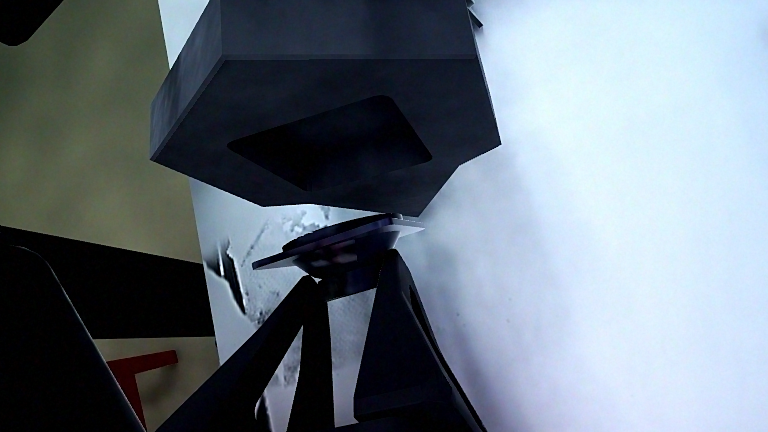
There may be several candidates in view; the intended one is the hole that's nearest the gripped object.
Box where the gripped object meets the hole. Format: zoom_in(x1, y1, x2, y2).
zoom_in(90, 30, 480, 420)
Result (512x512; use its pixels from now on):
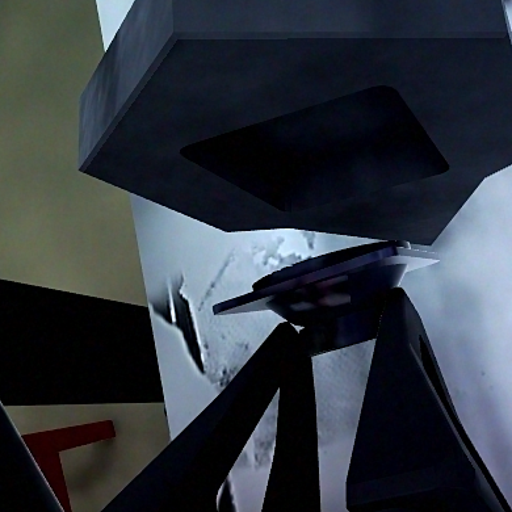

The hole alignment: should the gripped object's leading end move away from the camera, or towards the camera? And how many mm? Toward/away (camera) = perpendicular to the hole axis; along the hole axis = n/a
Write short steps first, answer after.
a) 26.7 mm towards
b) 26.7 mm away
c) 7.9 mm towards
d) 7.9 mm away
Leading end at (331, 262), hole at (327, 161)
Gap along the axis ≈ 19.5 mm
Pushed straight in, it lands at (324, 200)
Its miss has a component of 37.7 px away from the camera
Scale that way ≈ 1.41 px/mm
Offset = 37.7 / 1.41 = 26.7 mm
=> a

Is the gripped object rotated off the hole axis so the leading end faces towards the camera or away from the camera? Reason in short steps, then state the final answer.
If it were straight, the gripped object would be seen about 75° from end-on
It's seen about 82° from end-on
Its back end leans 82 - 75 = 7° away from the camera, so its leading end points towards the camera
=> towards

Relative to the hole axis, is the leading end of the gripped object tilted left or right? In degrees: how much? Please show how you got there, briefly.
Leading end at (331, 262)
20 mm back along its center line: (349, 328)
If it were straight, that would be at (338, 330)
The difference has a component of 11.3 px right
At about 3.53 px/mm, that's 11.3 / 3.53 = 3.2 mm
Its back end leans asin(3.2 / 20) = 9° that way, so its leading end points left
=> left, 9 degrees

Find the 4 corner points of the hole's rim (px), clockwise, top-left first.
(171, 150), (390, 81), (452, 170), (287, 214)

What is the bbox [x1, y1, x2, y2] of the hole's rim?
[171, 81, 452, 214]

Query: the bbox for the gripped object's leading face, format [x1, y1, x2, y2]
[251, 236, 407, 285]

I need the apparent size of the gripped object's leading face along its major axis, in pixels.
163 px

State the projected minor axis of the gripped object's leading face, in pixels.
22 px

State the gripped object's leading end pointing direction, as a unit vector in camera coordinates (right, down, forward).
[-0.28, -0.95, 0.14]

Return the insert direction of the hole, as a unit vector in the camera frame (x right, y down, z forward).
[-0.13, -0.95, 0.28]

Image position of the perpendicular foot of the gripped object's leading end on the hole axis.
(335, 233)
